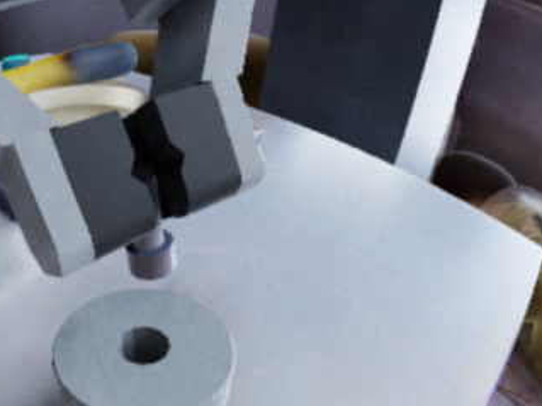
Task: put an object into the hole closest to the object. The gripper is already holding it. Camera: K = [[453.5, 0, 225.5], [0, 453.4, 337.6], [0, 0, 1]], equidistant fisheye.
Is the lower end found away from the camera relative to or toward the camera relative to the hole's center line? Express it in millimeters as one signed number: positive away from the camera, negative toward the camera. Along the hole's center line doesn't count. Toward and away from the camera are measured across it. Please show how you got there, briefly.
Lower end at (152, 265), hole at (143, 344)
Gap along the axis ≈ 15.4 mm
Pushed straight in, it lands at (150, 331)
Its miss has a component of 13.3 px away from the camera
Scale that way ≈ 3.76 px/mm
Offset = 13.3 / 3.76 = 3.5 mm
So: 3.5
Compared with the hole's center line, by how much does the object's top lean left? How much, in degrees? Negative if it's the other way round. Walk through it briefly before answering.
Lower end at (152, 265)
10 mm back along its center line: (144, 214)
If it were straight, that would be at (154, 212)
The difference has a component of 10.0 px left
At about 6.49 px/mm, that's 10.0 / 6.49 = 1.5 mm
Its top leans asin(1.5 / 10) = 9° that way, so its lower end points right
So: 9
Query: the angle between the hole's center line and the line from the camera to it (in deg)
45
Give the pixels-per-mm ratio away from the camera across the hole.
3.9
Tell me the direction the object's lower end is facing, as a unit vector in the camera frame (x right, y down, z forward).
[0.02, 0.67, 0.74]
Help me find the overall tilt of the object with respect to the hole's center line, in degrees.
9
